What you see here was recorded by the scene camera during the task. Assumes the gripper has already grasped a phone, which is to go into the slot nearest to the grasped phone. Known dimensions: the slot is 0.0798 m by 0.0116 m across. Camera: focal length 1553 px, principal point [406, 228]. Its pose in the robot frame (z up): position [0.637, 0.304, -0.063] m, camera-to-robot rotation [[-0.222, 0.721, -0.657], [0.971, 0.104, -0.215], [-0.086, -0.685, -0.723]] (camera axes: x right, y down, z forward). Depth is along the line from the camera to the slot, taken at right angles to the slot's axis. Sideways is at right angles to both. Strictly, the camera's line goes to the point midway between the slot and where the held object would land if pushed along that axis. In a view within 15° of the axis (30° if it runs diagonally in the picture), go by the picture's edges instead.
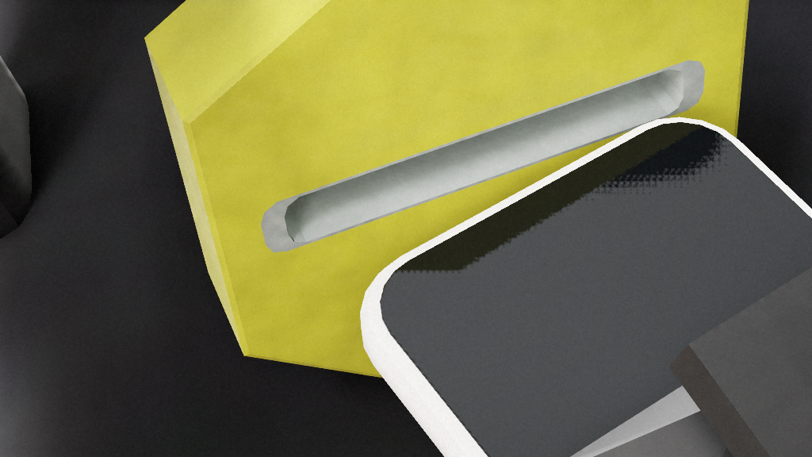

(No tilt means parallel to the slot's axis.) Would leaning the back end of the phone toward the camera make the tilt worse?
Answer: No
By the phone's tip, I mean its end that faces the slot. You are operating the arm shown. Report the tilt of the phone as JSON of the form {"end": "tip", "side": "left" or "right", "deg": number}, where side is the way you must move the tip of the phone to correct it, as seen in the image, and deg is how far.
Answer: {"end": "tip", "side": "right", "deg": 8}
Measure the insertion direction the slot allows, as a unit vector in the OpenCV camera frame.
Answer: [-0.37, -0.65, 0.66]
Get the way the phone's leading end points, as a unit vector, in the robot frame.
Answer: [-0.68, -0.72, 0.13]
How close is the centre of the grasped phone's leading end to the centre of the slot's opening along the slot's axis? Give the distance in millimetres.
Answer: 13.0 mm
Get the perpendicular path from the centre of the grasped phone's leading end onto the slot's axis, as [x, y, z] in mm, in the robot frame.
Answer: [-0.1, 0.1, 0.3]
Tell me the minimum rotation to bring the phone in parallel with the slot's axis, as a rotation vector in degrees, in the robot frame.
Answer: [4, -6, -12]
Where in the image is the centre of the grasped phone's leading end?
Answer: [519, 201]
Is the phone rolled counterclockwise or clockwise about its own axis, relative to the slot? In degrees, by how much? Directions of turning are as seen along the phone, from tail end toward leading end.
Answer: 1° clockwise
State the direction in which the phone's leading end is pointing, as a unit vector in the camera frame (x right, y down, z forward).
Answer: [-0.56, -0.66, 0.51]
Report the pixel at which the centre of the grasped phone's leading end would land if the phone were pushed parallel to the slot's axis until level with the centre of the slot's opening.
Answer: [489, 155]
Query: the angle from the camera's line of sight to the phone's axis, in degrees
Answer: 62
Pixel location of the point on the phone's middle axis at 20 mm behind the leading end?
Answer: [588, 276]
